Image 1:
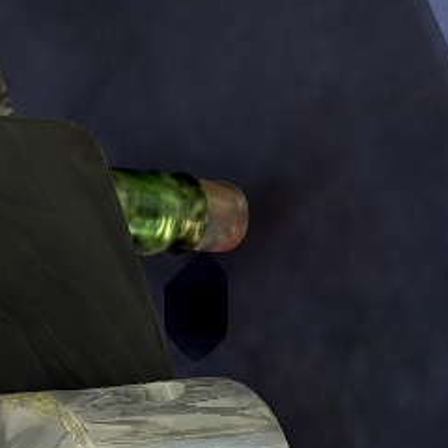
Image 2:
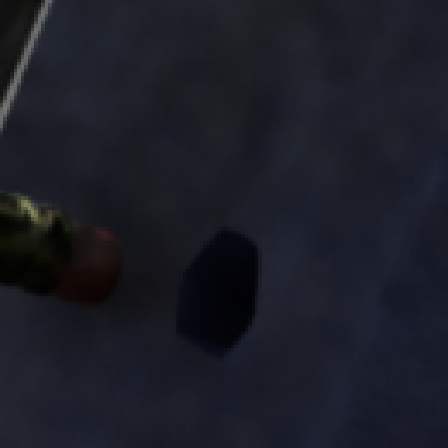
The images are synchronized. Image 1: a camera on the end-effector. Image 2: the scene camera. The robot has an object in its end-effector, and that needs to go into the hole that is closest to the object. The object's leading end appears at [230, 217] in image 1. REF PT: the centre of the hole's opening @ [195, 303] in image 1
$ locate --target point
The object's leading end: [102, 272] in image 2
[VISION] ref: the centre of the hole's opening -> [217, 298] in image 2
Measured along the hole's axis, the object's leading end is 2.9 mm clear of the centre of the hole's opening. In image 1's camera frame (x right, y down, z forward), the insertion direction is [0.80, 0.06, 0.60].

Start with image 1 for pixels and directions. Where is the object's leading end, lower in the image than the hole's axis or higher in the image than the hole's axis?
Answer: Higher
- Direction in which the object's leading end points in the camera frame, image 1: [0.79, 0.06, 0.61]

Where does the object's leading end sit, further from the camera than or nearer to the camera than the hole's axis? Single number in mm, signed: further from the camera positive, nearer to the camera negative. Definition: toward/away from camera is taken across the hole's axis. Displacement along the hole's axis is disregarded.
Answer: -8

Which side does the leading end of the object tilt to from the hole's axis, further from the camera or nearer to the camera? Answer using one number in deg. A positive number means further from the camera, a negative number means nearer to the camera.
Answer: 1
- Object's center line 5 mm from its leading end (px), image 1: [186, 214]
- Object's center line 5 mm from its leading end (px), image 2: [50, 255]
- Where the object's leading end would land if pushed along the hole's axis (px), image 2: [132, 281]
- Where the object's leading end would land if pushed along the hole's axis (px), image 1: [255, 219]
